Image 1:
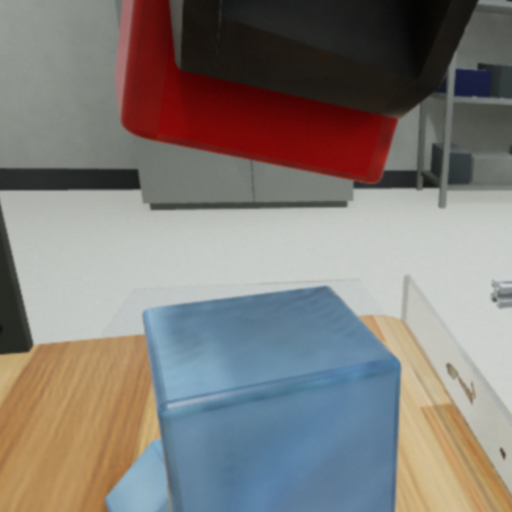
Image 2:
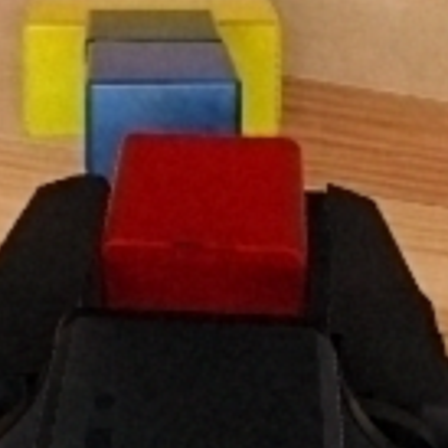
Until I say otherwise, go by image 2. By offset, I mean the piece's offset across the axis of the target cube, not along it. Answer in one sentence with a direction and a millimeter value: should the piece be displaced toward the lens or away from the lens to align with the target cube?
It should be displaced 1.4 mm toward the lens.
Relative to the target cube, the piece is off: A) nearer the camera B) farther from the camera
B
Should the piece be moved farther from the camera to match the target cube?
No
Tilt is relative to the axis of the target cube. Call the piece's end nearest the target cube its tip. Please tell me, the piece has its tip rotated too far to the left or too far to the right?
Too far to the right.
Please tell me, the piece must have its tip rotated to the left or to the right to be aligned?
To the left.
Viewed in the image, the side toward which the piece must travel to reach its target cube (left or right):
Left
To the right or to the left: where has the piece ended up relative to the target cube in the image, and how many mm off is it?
To the right, 6.5 mm
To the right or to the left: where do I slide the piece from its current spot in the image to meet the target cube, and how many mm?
To the left, 6.5 mm
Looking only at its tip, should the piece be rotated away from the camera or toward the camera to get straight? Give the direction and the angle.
Away from the camera, 12°
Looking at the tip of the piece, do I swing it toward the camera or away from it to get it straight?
Away
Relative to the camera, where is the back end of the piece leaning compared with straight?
Away from the camera
